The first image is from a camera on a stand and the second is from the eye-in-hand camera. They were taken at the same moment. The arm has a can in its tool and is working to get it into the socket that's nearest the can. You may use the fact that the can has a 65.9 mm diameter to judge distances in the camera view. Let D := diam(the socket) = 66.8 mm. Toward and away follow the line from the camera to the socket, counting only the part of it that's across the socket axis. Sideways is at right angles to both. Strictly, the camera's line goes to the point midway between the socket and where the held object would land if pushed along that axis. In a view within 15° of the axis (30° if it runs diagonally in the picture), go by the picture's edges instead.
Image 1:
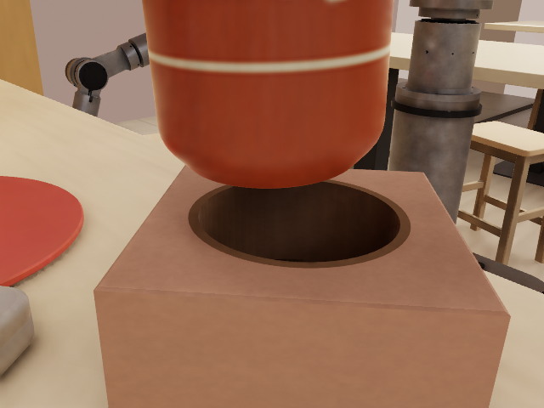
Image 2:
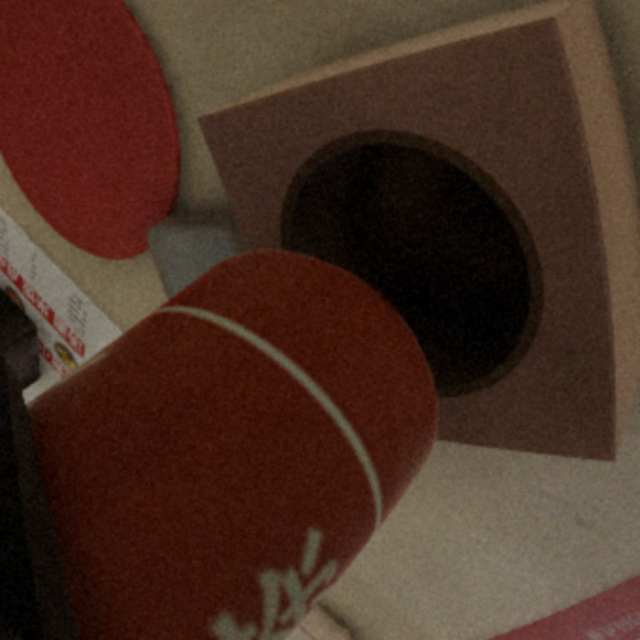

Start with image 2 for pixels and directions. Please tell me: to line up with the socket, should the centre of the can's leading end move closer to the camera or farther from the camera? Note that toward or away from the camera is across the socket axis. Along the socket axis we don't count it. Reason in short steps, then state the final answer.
Image 2: leading end at (332, 352), socket at (400, 275)
Image 1: leading end at (271, 155), socket at (298, 213)
Let g be the gap along the axis, d the offset away from image 2's camera, and s the offset downward in image 2
s ≈ 1.0 mm
In image 2 it looks 23.8 mm out along the axis: 0.64 g + 0.77 d = 23.8
In image 1 it looks 17.4 mm out along the axis: 0.92 g - 0.25 d - 0.32 s = 17.4
Solving: g = 22.6 mm, d = 12.2 mm
Final answer: closer
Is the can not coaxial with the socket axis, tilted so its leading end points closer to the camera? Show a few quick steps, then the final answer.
If it were straight, the can would be seen about 49° from end-on
It's seen about 53° from end-on
Its back end leans 53 - 49 = 4° farther from the camera, so its leading end points closer to the camera
Final answer: yes
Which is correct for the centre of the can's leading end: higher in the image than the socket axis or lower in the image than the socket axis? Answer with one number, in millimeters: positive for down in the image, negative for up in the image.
1.0
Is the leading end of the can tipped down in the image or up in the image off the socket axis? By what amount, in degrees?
1° up
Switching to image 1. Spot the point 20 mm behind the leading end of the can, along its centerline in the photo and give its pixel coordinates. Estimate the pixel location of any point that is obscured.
(270, 89)
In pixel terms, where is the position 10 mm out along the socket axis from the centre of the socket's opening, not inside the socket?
(299, 185)
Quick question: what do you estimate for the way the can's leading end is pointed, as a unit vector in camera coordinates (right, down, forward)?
[0.02, 0.90, 0.43]
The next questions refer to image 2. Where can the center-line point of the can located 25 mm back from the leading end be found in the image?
(266, 420)
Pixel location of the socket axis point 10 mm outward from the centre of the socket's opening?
(381, 295)
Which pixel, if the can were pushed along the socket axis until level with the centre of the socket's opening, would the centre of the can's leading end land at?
(378, 304)
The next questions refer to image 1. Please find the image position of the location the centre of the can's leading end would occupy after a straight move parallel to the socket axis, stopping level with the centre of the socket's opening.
(270, 222)
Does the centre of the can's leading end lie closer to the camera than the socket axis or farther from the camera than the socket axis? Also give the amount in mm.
7.9 mm closer
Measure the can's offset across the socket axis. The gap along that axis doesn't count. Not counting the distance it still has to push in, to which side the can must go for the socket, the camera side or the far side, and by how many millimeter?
To the far side, 7.9 mm.
